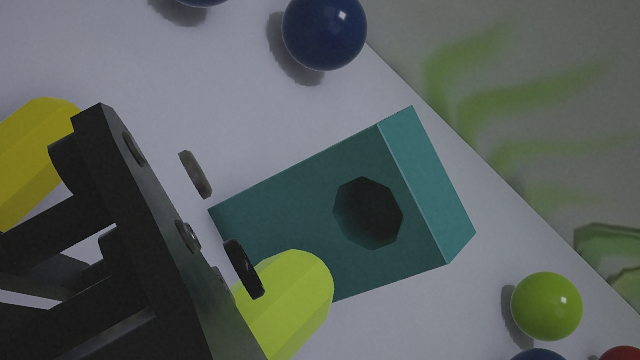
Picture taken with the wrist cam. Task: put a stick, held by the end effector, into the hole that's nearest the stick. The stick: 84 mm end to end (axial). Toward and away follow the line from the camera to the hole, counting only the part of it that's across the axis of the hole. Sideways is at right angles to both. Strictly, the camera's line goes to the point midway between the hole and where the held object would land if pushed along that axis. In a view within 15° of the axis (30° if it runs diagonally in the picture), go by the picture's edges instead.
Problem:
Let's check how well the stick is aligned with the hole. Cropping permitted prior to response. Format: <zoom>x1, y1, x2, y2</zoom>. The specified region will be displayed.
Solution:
<zoom>230, 130, 460, 360</zoom>
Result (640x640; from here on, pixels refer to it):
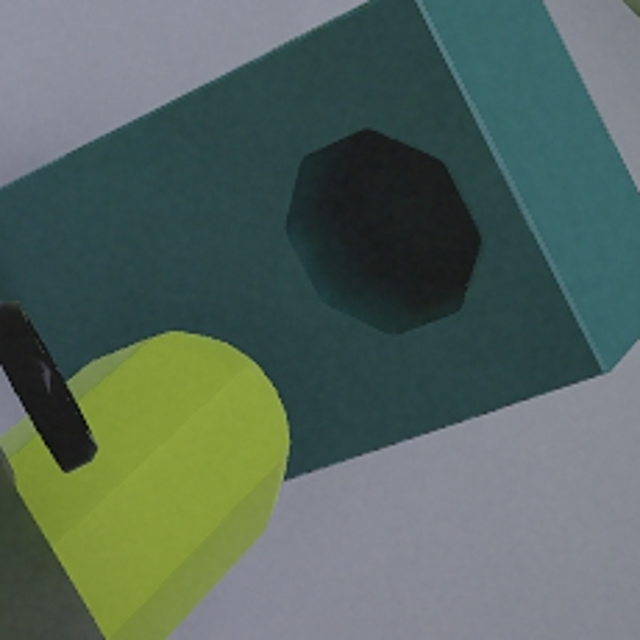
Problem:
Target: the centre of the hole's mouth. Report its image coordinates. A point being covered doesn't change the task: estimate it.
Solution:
(380, 233)
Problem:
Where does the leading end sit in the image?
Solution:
(217, 407)
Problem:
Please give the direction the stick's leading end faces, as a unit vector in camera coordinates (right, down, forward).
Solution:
[0.49, -0.36, 0.79]
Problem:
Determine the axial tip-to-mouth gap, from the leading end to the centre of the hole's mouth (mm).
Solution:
28
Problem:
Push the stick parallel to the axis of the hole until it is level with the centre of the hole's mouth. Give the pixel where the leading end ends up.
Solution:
(363, 291)
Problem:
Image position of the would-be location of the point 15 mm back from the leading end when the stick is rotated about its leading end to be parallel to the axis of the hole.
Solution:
(121, 484)
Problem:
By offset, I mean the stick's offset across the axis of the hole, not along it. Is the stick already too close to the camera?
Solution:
No
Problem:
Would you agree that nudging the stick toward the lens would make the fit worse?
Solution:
No
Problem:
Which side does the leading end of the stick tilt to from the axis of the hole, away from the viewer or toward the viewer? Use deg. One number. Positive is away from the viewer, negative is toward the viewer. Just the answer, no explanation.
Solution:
-3
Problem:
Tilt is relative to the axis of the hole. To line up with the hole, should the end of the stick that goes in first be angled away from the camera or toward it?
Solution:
away
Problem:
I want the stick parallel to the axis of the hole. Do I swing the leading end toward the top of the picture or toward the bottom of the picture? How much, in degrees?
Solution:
3° down
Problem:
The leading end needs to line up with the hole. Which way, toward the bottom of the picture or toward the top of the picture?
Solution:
up
